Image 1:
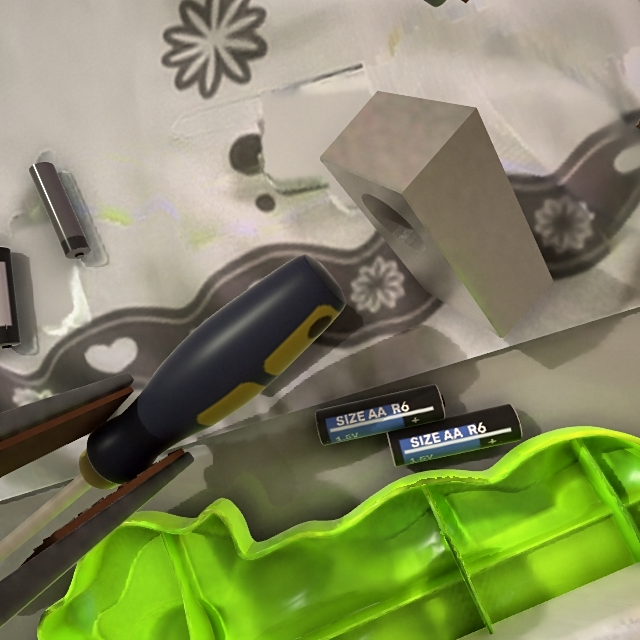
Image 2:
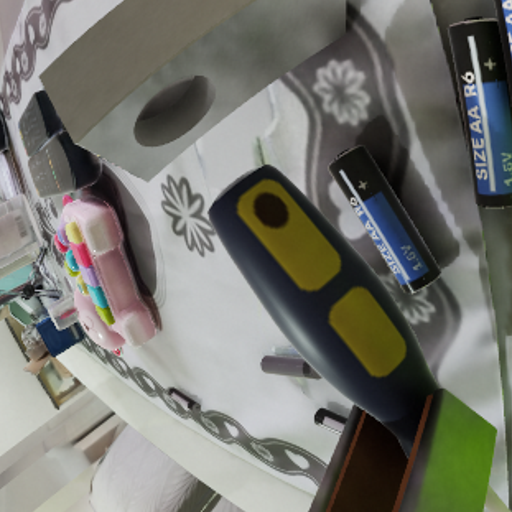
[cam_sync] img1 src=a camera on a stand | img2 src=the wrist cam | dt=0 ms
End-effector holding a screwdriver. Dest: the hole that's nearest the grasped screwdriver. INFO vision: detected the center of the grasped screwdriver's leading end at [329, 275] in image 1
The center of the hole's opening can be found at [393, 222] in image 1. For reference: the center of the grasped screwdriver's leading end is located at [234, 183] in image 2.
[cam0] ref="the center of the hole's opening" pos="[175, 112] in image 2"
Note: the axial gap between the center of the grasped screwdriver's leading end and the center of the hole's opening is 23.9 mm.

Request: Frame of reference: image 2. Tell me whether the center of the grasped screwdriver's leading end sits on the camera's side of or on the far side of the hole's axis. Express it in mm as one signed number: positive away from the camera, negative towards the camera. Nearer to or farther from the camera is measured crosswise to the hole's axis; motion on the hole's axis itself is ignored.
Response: 6.8

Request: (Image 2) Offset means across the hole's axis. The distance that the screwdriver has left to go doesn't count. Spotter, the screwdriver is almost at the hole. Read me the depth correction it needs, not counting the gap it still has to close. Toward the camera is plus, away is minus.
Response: +6.8 mm

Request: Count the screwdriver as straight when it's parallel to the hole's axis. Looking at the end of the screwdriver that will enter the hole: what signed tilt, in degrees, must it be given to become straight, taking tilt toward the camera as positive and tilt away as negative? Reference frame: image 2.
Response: -13°
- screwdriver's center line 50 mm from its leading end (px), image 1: [213, 372]
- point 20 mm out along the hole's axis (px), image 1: [348, 273]
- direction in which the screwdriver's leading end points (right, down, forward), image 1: [0.76, -0.62, -0.19]
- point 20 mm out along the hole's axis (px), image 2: [217, 167]
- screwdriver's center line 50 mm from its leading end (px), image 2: [351, 331]
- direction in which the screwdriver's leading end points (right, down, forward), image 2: [-0.60, -0.77, -0.24]
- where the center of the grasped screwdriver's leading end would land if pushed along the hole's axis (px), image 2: [186, 120]
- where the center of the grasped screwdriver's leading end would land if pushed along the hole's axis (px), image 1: [380, 217]

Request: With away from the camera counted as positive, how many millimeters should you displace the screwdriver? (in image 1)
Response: -5.6 mm

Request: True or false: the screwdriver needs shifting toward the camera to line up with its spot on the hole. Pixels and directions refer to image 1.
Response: True
